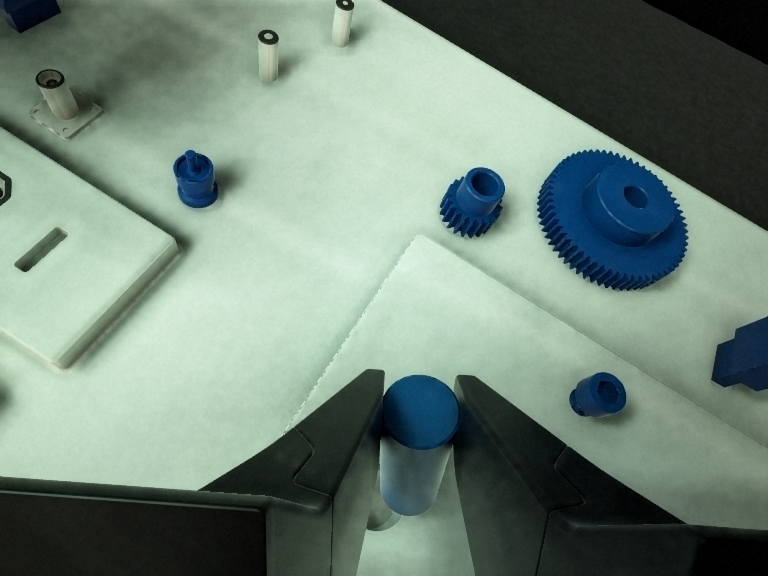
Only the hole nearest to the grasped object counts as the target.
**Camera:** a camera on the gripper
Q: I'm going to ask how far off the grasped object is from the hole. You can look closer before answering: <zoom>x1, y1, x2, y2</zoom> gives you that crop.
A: <zoom>320, 266, 630, 576</zoom>
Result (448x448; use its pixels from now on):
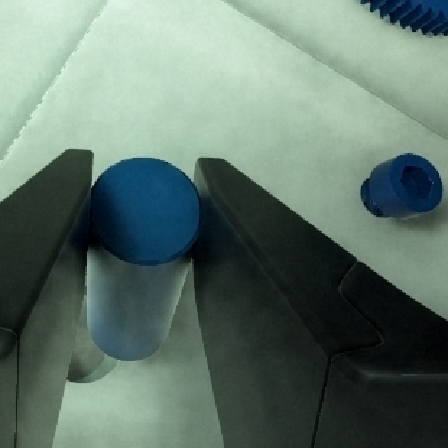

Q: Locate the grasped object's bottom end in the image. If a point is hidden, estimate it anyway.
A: [128, 317]

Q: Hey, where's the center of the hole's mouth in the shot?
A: [83, 332]

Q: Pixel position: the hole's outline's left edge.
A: [38, 332]

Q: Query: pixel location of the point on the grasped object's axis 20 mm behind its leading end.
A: [133, 281]

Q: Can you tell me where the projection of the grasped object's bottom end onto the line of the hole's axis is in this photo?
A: [86, 332]

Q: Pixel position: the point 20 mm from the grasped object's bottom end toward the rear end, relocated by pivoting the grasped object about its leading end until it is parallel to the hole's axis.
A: [158, 311]

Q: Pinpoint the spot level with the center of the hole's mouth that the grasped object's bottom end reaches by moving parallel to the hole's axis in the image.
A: [124, 318]

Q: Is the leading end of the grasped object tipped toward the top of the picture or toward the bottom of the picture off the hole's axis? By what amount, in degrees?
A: 14° down

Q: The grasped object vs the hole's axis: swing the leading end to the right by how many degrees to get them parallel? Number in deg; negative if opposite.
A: -11

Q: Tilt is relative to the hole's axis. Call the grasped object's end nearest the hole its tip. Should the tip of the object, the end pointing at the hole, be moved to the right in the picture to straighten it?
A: No

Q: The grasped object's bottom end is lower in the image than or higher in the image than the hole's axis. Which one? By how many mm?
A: 2.6 mm higher
